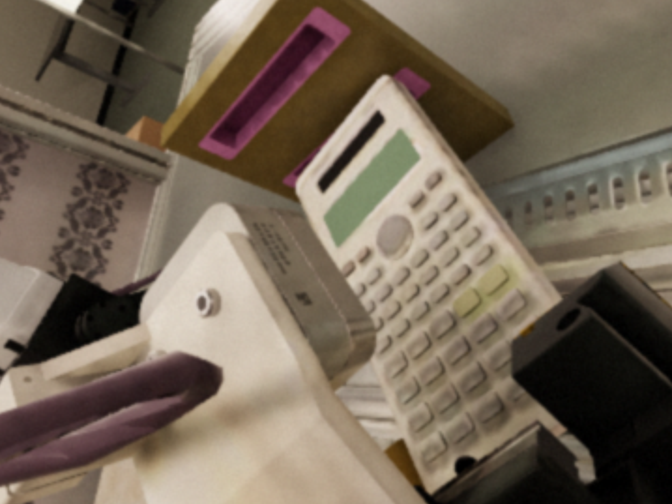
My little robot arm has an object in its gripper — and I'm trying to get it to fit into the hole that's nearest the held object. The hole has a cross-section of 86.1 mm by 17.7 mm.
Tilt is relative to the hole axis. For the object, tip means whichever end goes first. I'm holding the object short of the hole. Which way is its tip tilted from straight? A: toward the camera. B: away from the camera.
B
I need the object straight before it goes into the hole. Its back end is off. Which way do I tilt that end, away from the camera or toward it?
Away from the camera.
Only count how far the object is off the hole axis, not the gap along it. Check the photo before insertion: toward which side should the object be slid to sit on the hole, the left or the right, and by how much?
The right, 3.6 mm
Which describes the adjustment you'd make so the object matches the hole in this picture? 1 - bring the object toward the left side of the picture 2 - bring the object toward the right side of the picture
2
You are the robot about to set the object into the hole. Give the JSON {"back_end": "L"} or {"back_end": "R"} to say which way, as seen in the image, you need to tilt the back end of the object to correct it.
{"back_end": "L"}
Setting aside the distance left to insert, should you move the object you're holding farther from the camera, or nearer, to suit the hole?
Farther
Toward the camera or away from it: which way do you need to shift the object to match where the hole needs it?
Away
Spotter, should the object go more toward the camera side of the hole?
No
